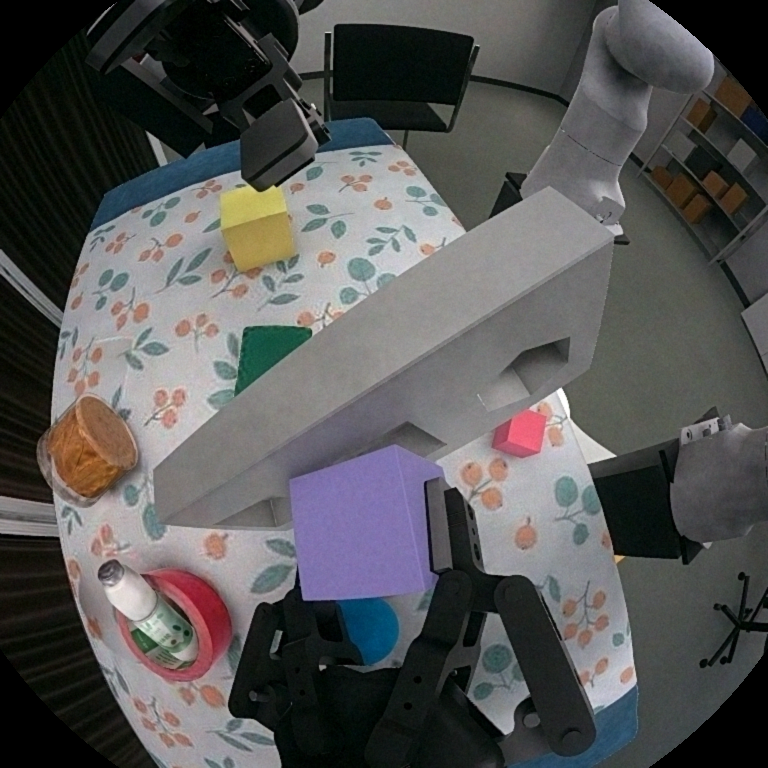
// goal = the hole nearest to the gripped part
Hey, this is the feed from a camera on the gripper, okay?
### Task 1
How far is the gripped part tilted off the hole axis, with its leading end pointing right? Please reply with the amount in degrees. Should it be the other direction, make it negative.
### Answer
9.7
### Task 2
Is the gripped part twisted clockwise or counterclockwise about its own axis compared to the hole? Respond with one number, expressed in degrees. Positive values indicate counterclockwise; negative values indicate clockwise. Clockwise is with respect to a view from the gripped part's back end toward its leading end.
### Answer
0.2
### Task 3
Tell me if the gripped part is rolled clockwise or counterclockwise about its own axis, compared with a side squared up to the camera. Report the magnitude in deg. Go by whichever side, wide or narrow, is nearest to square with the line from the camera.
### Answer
Counterclockwise, 28.9 deg
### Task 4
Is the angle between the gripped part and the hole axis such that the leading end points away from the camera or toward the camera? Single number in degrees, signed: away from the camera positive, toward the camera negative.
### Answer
-0.9
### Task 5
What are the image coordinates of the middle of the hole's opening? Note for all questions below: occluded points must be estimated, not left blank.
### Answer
[382, 460]
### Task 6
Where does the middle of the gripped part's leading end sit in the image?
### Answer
[370, 474]
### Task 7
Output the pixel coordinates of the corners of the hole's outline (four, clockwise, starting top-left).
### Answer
[304, 477], [407, 420], [447, 444], [365, 486]
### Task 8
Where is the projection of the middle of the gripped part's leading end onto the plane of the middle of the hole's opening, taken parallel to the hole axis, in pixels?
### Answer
[366, 463]
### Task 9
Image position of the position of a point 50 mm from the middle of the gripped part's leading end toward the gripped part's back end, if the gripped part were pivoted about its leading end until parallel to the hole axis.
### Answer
[411, 582]
